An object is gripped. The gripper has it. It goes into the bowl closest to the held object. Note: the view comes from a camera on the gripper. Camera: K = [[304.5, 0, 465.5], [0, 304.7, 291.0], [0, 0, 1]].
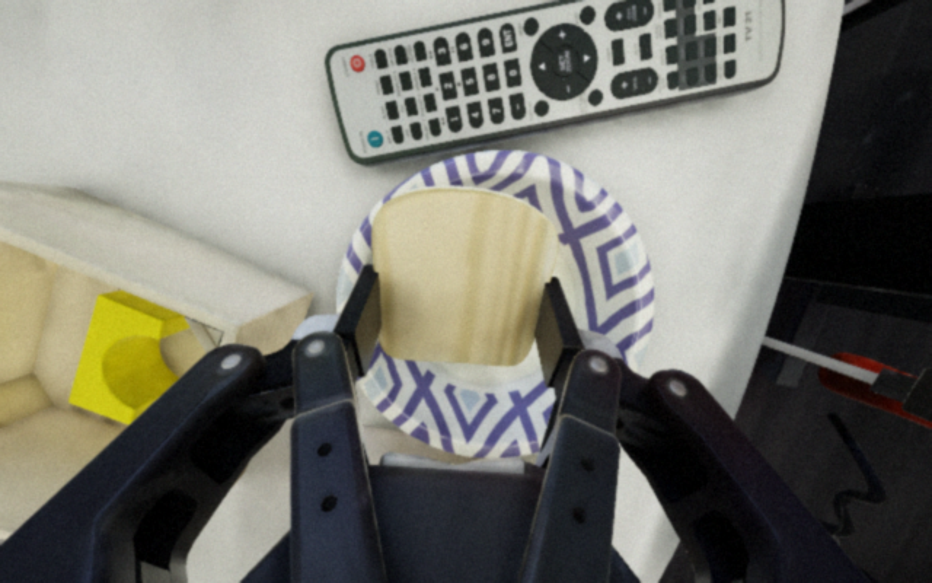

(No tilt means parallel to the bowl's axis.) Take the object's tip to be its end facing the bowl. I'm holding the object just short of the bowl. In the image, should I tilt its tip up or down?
Down
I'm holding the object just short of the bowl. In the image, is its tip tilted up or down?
Up
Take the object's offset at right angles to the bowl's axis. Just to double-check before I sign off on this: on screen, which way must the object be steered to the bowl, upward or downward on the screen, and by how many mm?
Downward, 23.1 mm
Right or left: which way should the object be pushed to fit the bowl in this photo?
It should be pushed to the right.
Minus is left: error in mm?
-17.0 mm
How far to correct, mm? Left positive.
-17.0 mm
